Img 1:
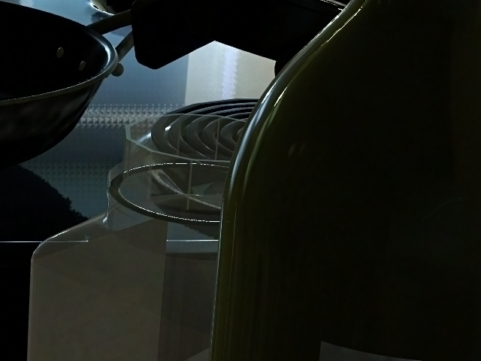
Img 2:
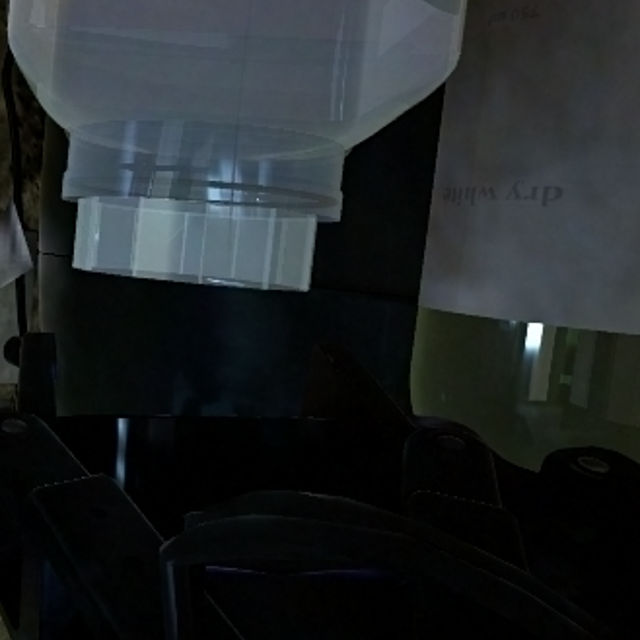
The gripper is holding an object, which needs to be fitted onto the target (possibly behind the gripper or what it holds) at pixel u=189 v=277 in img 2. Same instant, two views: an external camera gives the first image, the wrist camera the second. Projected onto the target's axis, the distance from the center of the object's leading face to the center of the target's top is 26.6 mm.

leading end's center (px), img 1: (250, 44)
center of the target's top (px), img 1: (206, 136)
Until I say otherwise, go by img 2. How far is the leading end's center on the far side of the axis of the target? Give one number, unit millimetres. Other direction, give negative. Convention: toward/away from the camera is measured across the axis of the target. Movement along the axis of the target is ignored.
-13.6
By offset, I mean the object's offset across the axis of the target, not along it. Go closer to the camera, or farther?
Farther.
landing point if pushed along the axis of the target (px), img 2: (207, 282)
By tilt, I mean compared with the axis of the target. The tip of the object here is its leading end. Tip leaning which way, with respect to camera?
Away from the camera.
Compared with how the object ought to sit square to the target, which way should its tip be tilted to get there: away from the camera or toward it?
Toward it
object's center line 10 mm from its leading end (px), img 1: (260, 12)
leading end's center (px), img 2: (193, 418)
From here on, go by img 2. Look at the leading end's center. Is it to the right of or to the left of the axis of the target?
right
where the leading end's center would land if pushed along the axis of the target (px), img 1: (242, 130)
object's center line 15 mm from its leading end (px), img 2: (195, 498)
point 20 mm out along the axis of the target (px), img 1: (212, 70)
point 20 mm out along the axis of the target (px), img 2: (179, 371)
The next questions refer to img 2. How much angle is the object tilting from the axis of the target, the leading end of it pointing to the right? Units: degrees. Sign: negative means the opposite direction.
-7
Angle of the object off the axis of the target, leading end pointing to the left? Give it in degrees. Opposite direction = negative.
7
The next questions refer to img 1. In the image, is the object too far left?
No
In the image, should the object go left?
Yes
